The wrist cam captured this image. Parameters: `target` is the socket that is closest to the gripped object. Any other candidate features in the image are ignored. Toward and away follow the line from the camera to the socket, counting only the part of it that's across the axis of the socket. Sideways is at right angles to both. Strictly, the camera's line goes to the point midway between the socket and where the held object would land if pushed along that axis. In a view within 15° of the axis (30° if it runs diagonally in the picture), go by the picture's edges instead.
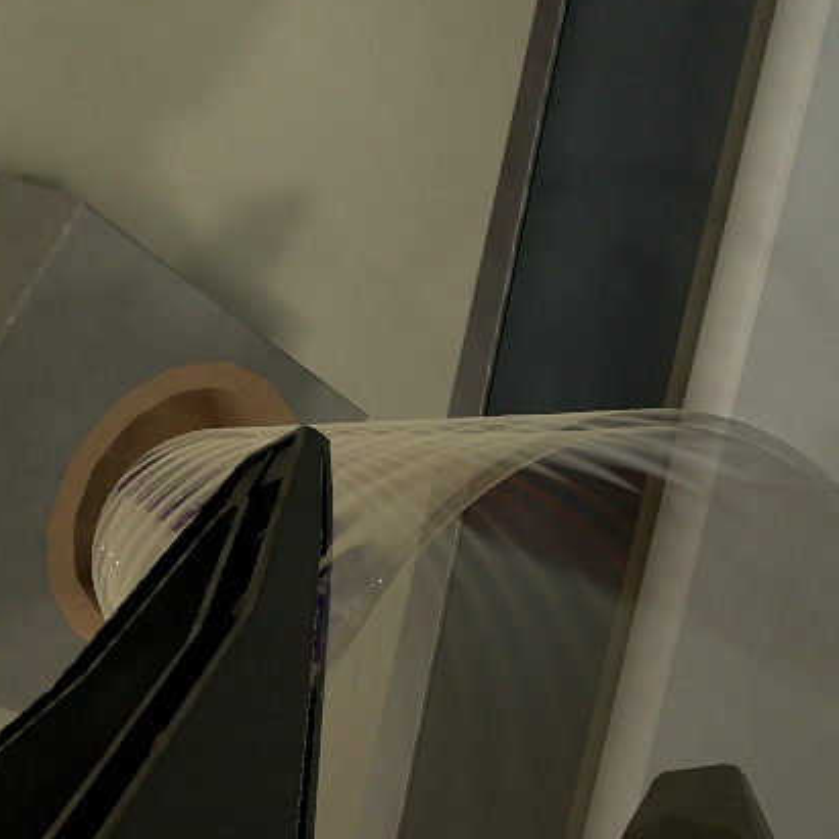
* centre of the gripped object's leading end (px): (212, 549)
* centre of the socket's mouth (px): (187, 509)
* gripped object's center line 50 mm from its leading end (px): (290, 599)
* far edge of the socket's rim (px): (258, 556)
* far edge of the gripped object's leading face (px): (305, 607)
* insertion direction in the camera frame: [-0.67, -0.23, 0.70]
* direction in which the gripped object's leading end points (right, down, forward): [-0.39, 0.03, 0.92]
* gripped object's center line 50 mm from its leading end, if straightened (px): (362, 647)
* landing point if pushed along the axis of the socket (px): (177, 526)
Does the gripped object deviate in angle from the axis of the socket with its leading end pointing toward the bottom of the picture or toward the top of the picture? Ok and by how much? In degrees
0°
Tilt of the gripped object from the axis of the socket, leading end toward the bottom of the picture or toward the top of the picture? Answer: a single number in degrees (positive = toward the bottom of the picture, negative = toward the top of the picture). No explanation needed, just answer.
0
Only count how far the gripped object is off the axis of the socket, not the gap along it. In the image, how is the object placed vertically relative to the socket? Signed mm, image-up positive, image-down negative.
-4.6 mm
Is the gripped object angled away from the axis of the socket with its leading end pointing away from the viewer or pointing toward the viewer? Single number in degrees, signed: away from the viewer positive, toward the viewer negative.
25
